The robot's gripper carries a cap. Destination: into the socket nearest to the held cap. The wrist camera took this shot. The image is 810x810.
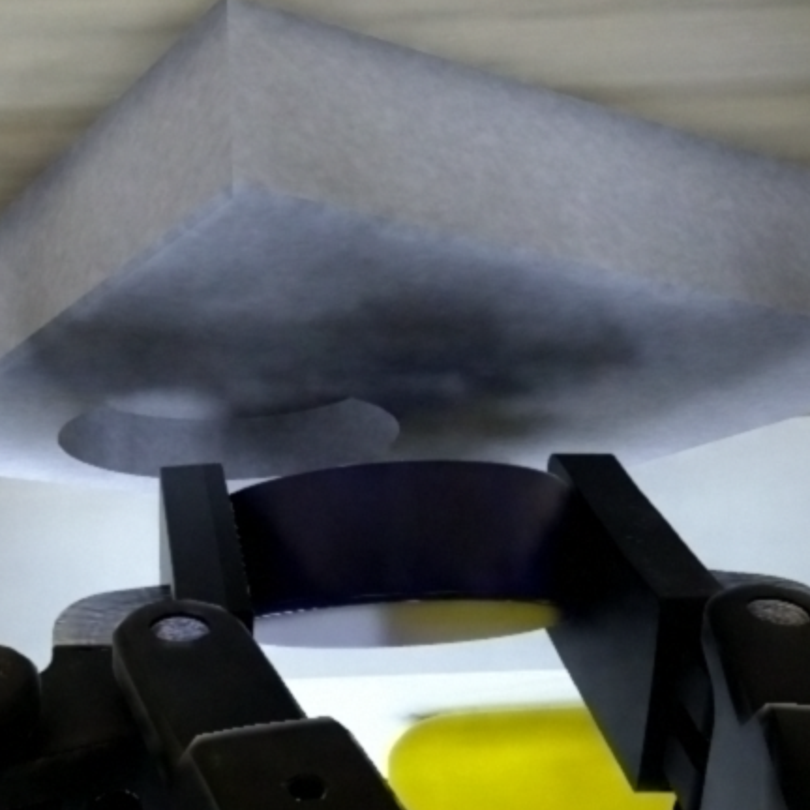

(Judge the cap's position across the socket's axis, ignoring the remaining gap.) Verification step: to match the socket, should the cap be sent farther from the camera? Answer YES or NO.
YES

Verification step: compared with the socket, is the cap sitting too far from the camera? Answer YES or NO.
NO

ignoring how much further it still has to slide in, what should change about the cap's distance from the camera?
make it farther

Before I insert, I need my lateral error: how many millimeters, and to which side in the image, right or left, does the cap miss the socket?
18 mm, right

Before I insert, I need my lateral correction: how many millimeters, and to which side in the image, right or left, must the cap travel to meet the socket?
18 mm, left

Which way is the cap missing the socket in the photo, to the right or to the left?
It's missing it to the right.
